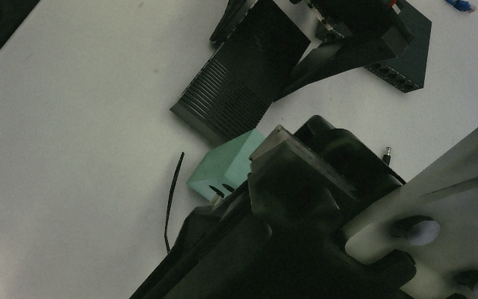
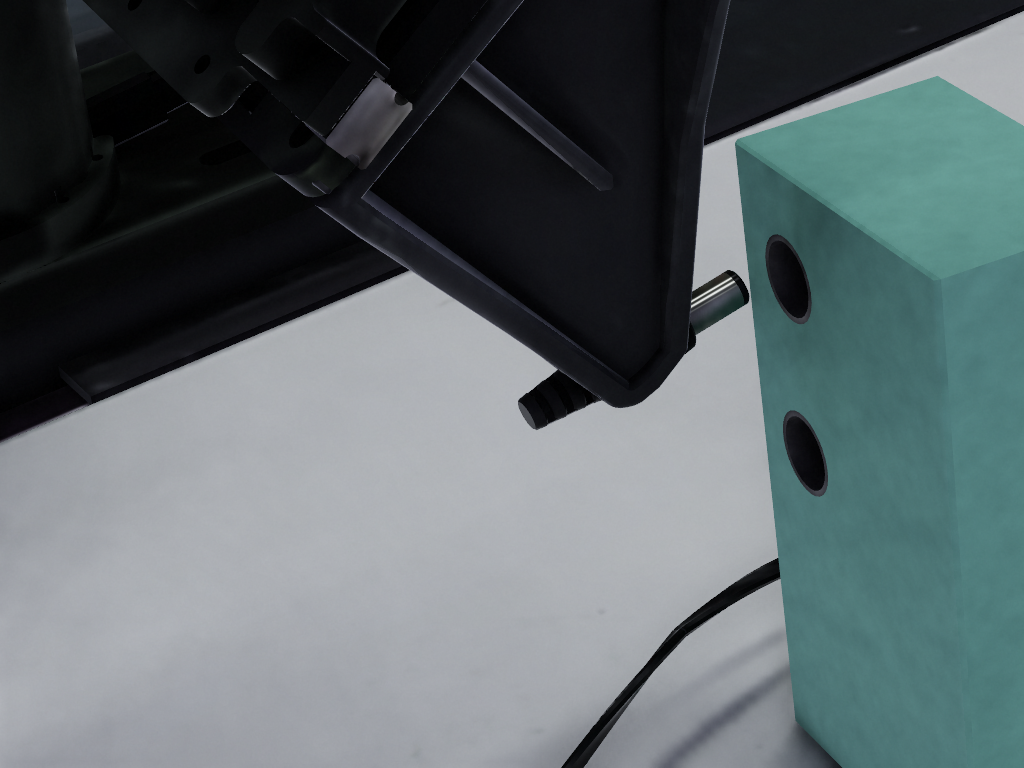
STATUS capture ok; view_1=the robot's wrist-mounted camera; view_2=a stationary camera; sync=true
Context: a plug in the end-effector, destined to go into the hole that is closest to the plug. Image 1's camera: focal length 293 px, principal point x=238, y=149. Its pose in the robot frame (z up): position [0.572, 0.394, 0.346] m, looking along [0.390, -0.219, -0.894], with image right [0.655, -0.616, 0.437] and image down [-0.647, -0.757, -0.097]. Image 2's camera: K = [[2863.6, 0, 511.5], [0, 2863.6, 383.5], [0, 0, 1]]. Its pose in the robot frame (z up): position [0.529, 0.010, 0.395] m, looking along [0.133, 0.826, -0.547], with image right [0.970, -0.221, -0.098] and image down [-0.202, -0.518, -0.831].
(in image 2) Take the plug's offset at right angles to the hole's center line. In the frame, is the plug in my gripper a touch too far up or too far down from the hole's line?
up
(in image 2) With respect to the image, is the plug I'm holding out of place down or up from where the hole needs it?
up
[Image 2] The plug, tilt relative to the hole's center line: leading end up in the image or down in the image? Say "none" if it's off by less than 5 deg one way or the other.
Up
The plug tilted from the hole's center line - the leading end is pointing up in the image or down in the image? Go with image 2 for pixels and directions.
Up
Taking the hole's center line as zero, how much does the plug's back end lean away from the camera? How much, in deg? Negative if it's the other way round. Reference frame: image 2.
4
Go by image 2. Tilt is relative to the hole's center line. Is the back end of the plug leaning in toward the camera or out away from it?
away
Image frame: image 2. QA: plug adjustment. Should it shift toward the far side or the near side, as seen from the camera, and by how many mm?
Near side, 4 mm
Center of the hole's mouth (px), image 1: x=231, y=189
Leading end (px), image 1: x=220, y=194
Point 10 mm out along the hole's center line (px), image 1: x=222, y=203
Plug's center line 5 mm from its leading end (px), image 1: x=216, y=201
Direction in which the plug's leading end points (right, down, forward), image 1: [0.55, -0.83, 0.12]
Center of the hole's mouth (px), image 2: x=788, y=279
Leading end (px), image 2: x=739, y=285
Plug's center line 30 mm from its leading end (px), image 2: x=562, y=393
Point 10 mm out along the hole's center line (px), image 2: x=725, y=300
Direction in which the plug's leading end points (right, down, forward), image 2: [0.83, -0.51, 0.23]
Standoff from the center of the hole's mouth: 6 mm
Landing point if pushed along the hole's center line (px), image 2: x=775, y=273
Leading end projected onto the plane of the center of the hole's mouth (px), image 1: x=225, y=186
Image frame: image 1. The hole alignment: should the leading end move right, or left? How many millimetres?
Right, 4 mm
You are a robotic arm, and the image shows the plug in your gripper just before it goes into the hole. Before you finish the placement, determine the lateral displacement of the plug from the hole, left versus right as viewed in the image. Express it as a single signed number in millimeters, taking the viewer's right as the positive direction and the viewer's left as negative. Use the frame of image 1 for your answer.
-4 mm
